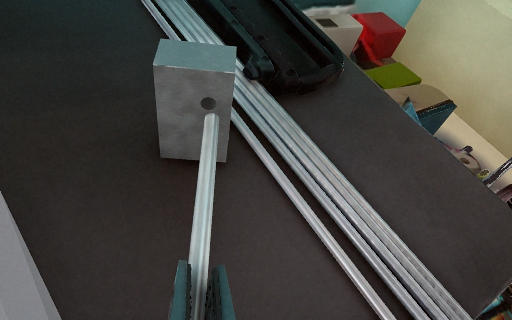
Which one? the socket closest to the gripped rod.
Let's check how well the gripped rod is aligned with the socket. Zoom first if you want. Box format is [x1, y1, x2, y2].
[170, 60, 270, 160]
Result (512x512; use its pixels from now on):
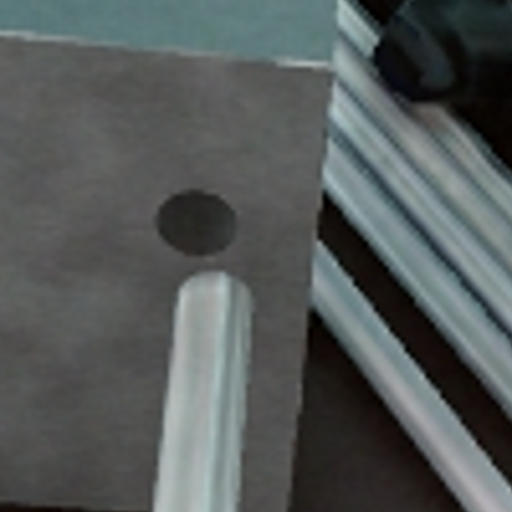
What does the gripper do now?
Shift the gripped rod 4.1 mm to the left. Then guide it straight in.
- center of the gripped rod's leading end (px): (215, 300)
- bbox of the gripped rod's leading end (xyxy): [177, 271, 252, 328]
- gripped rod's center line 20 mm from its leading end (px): (206, 388)
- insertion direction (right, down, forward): [-0.01, -0.73, 0.68]
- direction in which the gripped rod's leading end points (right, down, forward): [-0.02, -0.72, 0.69]
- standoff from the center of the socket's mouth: 17.1 mm
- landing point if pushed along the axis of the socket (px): (222, 229)
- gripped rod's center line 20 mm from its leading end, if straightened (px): (205, 390)
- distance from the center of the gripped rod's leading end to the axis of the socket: 4.1 mm
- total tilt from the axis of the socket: 1°
